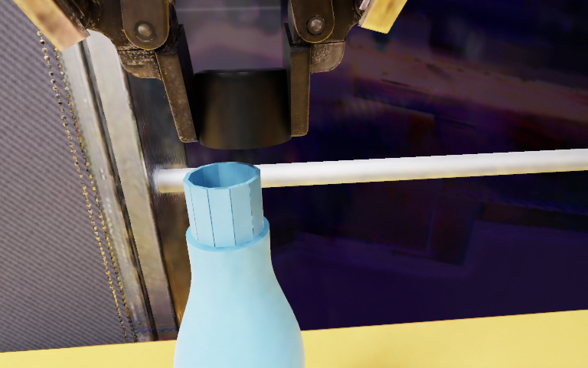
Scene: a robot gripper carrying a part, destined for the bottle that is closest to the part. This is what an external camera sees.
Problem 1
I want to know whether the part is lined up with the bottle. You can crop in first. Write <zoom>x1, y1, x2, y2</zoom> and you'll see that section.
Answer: <zoom>120, 0, 350, 230</zoom>
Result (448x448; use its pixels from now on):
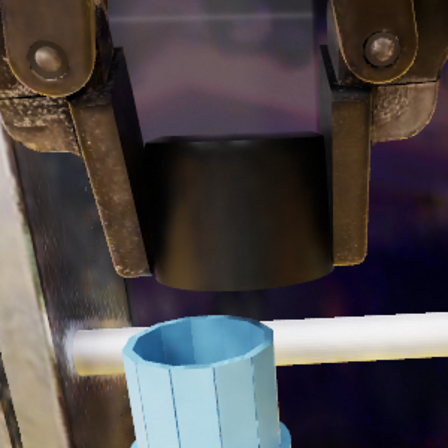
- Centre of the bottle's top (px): (199, 339)
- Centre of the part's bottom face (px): (246, 271)
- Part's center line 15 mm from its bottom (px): (240, 199)
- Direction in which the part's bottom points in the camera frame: [0.04, 0.95, 0.32]
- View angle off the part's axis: 79°
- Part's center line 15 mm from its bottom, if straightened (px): (240, 200)
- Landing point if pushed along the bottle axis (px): (251, 328)
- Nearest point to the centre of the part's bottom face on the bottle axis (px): (193, 280)
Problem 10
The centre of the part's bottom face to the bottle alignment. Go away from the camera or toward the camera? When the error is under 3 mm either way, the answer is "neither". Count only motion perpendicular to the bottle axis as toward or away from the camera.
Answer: Toward
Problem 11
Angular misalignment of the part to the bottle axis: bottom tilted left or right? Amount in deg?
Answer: 0°
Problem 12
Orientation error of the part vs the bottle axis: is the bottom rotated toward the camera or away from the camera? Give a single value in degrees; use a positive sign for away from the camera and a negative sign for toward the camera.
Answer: -4
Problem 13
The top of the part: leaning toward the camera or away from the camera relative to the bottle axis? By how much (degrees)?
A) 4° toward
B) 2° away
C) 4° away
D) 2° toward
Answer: C
